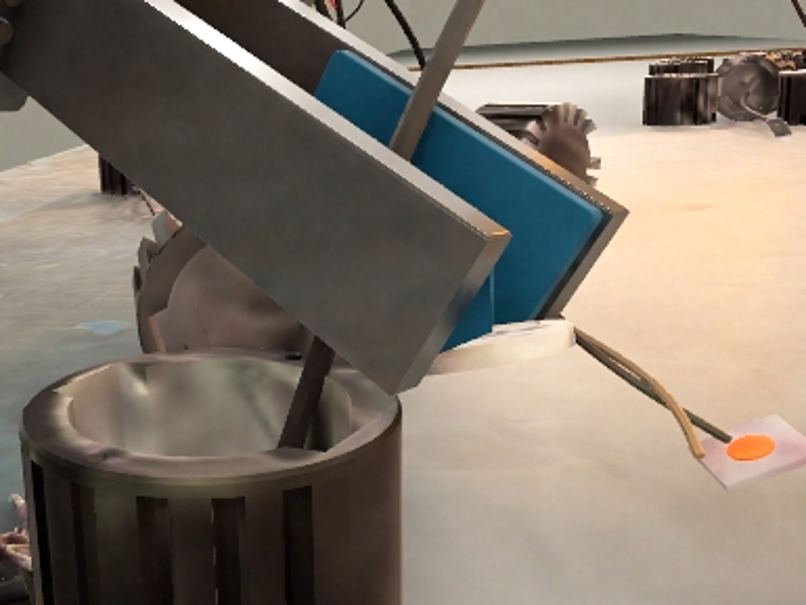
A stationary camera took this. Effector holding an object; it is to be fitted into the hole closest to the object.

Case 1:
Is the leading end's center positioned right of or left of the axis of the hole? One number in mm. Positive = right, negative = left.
34
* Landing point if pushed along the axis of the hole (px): [471, 392]
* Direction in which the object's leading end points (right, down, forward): [0.19, 0.98, -0.04]
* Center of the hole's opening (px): [207, 401]
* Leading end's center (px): [471, 358]

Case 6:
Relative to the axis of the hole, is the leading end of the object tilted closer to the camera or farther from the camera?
Closer

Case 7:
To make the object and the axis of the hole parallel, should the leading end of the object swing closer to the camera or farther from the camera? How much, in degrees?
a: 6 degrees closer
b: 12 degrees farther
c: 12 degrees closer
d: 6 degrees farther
b
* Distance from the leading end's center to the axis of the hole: 35 mm
